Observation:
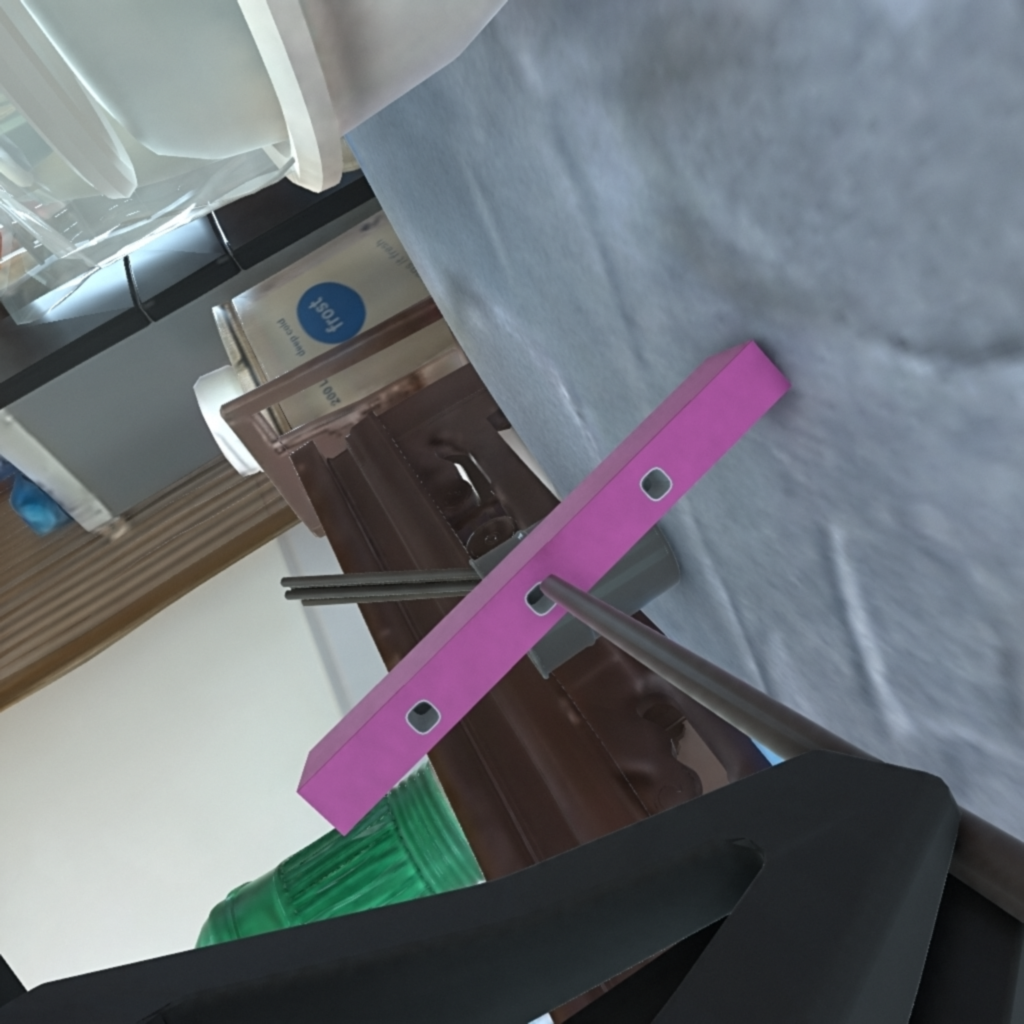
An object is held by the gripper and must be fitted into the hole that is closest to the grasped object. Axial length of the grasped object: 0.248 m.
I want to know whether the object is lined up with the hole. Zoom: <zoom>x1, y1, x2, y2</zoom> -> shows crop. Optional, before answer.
<zoom>490, 520, 610, 640</zoom>
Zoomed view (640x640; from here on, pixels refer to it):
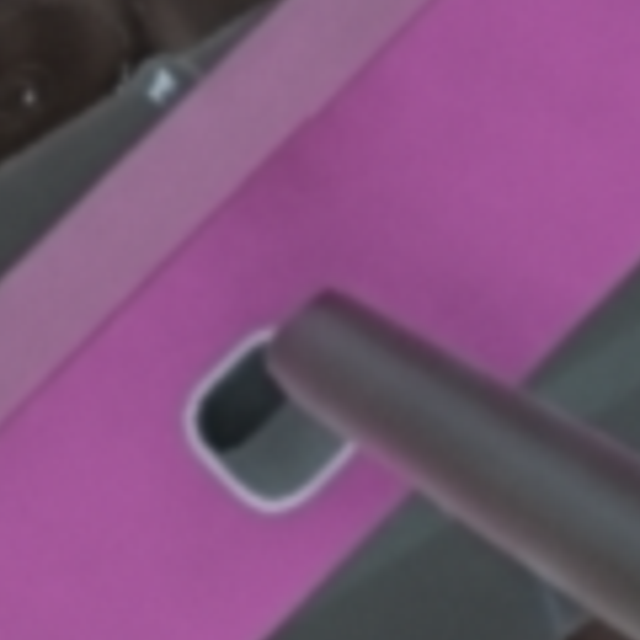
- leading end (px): [325, 352]
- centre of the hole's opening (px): [275, 419]
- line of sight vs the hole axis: 13.7°
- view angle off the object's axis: 14.8°
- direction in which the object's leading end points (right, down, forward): [-0.17, -0.04, 0.98]
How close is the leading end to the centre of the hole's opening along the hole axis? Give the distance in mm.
Hard to tell from nearly end-on: about 0 to 13 mm. A side view would help.
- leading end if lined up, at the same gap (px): [306, 443]
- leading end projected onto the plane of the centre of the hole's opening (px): [294, 331]
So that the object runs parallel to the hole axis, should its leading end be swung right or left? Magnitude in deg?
right, 1.1°
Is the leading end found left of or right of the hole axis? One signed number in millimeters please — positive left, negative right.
-1
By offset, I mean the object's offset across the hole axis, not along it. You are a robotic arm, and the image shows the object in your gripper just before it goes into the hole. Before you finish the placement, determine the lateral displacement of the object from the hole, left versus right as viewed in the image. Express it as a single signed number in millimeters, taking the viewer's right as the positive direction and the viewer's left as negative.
+1 mm
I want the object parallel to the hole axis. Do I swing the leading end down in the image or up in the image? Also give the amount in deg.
down, 0.4°
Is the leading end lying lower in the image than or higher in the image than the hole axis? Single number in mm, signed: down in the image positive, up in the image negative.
-5
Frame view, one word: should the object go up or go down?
down
